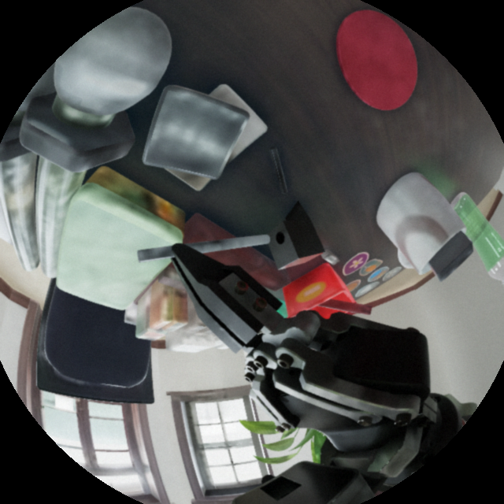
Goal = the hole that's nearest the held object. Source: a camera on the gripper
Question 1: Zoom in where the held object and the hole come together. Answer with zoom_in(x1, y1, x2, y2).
zoom_in(200, 180, 300, 280)
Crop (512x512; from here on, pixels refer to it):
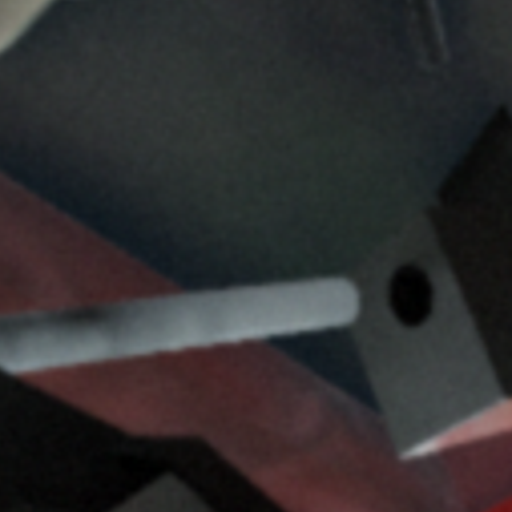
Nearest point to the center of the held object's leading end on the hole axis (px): (364, 301)
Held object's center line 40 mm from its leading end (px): (77, 335)
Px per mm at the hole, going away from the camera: 5.0
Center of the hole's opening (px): (410, 295)
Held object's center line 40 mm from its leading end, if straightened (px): (76, 334)
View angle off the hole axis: 46 deg
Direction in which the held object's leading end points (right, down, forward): [0.81, -0.13, 0.58]

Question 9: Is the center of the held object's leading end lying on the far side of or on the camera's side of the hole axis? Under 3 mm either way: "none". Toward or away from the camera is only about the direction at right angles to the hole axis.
Far side

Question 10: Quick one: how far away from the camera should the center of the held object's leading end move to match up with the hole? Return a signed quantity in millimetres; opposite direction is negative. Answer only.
-3.9
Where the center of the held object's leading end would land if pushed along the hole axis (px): (391, 295)
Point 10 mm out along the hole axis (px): (356, 302)
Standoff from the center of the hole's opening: 8.4 mm
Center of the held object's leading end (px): (346, 300)

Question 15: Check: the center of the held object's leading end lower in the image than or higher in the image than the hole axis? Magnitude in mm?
Higher, 0.4 mm
